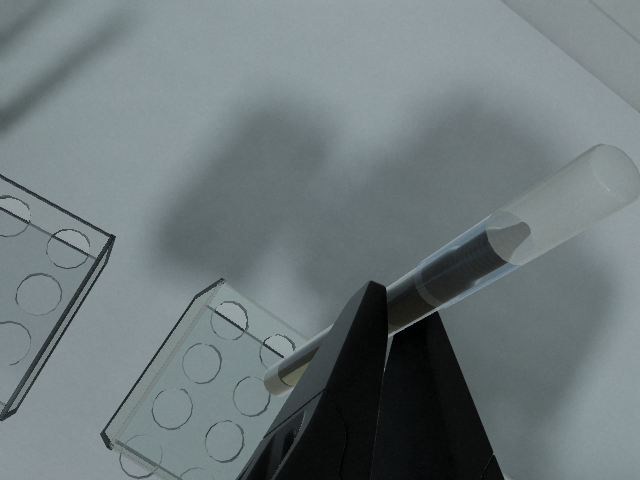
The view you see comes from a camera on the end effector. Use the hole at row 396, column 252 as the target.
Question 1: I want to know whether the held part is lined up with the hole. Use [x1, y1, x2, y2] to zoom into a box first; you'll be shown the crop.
[210, 320, 320, 430]
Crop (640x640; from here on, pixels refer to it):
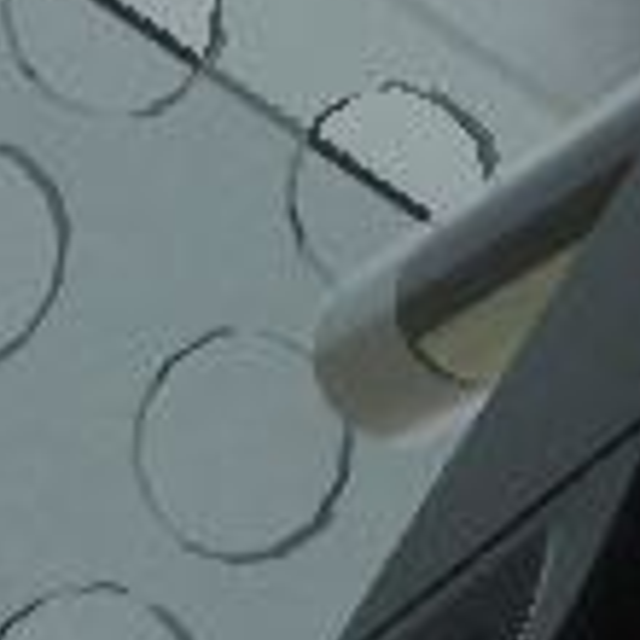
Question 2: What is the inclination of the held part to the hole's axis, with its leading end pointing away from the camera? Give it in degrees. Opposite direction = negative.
-5
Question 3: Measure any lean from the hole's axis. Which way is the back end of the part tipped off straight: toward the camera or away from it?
The back end is tipped away from the camera.
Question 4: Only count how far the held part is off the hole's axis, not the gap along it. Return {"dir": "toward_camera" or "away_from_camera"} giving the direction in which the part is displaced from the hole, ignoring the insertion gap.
{"dir": "away_from_camera"}
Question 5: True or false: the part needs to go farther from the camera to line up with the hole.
False
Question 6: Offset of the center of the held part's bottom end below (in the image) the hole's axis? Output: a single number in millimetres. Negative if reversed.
-4.5
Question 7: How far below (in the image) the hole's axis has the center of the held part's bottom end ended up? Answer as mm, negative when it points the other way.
-4.5
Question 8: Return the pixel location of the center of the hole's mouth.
x=247, y=443
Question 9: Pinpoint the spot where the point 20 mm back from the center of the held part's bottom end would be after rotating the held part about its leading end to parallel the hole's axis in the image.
x=503, y=358
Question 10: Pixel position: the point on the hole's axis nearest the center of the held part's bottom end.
x=272, y=445
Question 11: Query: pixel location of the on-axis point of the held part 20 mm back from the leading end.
x=538, y=265
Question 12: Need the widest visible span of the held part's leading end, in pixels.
184 px
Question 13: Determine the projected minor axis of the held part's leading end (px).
164 px
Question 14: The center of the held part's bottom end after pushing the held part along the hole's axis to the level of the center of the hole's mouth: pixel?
x=358, y=359
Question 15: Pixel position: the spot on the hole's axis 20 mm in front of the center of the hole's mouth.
x=348, y=450
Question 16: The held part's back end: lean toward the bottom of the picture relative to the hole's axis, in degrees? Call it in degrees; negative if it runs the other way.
-13
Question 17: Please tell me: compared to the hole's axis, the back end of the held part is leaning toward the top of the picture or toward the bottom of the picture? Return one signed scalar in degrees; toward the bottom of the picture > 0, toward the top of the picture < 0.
-13
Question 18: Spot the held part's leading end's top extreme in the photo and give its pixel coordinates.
x=382, y=269
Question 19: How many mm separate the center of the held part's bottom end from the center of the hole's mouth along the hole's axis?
Hard to tell when looking along the axis: probably 0 to 18 mm. A look from the side would help.
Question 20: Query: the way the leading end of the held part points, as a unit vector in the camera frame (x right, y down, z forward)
[-0.42, 0.41, 0.81]
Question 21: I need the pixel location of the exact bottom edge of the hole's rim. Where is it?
x=241, y=558
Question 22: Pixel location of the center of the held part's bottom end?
x=386, y=359
